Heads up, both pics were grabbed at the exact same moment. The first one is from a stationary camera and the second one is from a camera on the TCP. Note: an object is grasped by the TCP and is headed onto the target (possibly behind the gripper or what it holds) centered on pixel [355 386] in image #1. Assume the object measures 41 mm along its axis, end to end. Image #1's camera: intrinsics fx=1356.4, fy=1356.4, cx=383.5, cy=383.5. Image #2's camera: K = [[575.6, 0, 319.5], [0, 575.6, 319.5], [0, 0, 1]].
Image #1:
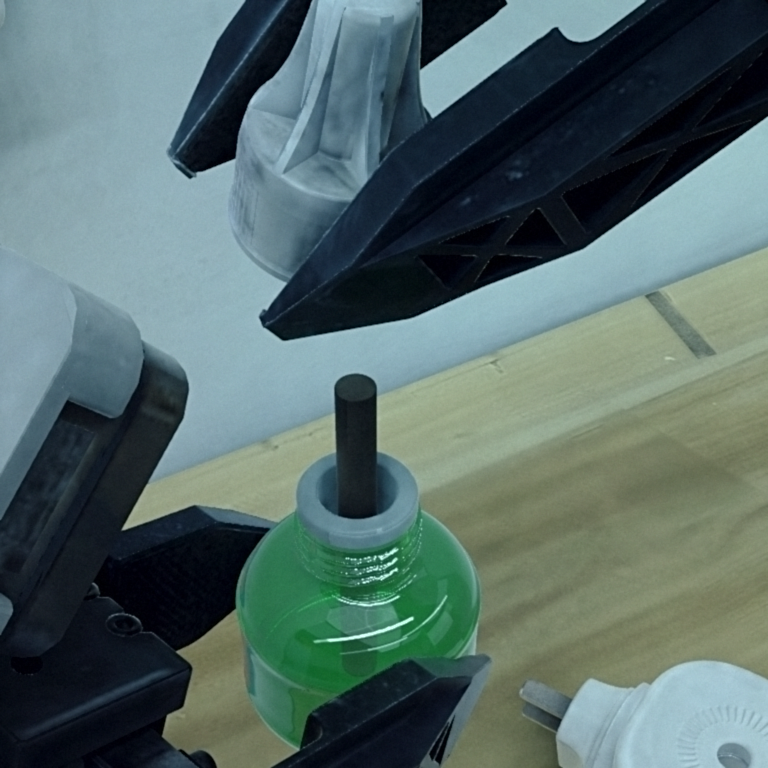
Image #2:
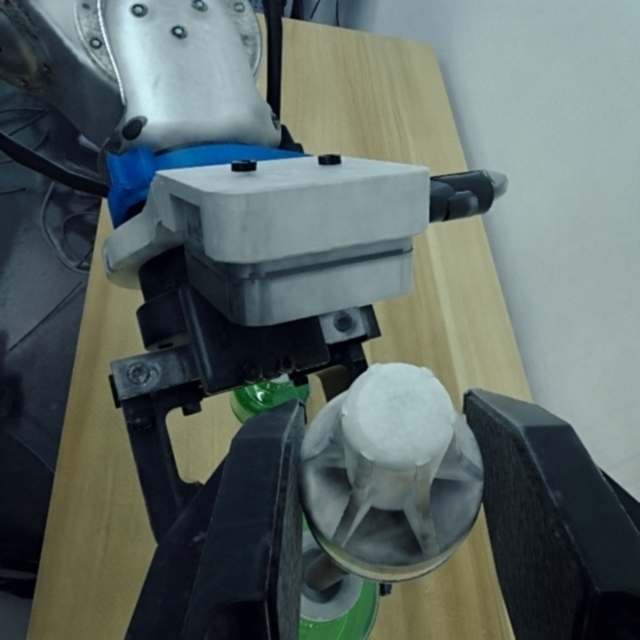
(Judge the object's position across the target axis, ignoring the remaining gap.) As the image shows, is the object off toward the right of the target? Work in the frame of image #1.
No
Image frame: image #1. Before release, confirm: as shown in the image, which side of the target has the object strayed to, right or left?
Left
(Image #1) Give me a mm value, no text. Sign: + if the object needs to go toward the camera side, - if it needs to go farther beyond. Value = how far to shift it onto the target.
-3.3
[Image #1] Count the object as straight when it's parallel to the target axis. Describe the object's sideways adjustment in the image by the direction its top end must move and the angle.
Left, 10°
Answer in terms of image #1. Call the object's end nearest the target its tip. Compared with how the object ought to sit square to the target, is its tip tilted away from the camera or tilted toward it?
Away from the camera
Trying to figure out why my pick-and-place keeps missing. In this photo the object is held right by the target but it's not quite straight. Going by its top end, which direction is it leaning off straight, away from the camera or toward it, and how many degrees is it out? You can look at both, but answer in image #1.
Toward the camera, 13°
